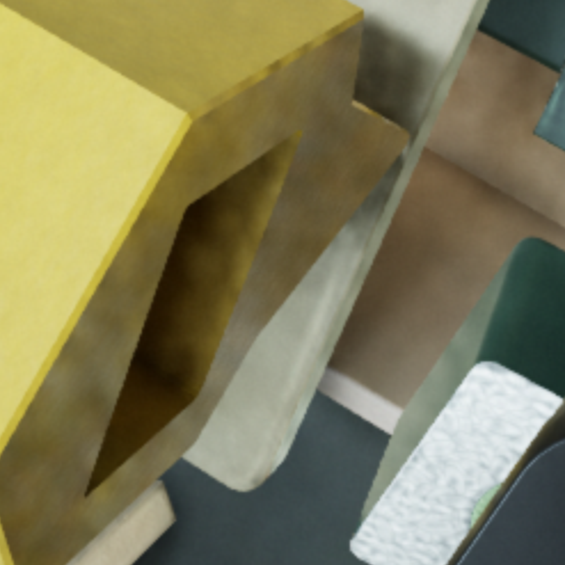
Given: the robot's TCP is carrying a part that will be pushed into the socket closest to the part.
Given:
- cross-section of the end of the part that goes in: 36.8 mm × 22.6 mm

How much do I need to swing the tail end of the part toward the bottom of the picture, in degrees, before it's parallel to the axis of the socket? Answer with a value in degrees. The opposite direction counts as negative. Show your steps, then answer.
Leading end at [430, 392]
10 mm back along its center line: [510, 433]
If it were straight, that would be at [508, 439]
The difference has a component of 6.7 px toward the top of the picture
At about 9.09 px/mm, that's 6.7 / 9.09 = 0.7 mm
Its tail end leans asin(0.7 / 10) = 4° that way, so its leading end points toward the bottom of the picture
Final answer: 4
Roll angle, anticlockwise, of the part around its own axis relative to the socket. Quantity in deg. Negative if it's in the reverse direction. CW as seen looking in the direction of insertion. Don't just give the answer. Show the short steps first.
Across its leading end, its midline runs from [370, 483] to [500, 287]
Matched to the socket, that would run from [363, 500] to [505, 271]
So it's rolled about 9° anticlockwise
Final answer: 9
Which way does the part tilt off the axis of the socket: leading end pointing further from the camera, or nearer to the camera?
nearer
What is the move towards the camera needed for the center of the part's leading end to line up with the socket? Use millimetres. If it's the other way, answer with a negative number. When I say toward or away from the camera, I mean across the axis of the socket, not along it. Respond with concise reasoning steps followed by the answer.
Leading end at [430, 392], socket at [193, 313]
Gap along the axis ≈ 26.3 mm
Pushed straight in, it lands at [232, 272]
Its miss has a component of 11.9 px further from the camera
Scale that way ≈ 2.36 px/mm
Offset = 11.9 / 2.36 = 5.0 mm
Final answer: 5.0
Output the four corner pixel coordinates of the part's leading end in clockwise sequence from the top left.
[521, 225], [476, 355], [343, 551], [394, 421]
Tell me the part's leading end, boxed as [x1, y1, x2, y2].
[343, 225, 521, 551]
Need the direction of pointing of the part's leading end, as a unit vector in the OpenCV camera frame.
[-0.89, -0.46, -0.07]
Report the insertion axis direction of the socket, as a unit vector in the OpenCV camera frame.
[-0.85, -0.50, 0.16]
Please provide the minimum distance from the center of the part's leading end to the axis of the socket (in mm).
7.9 mm
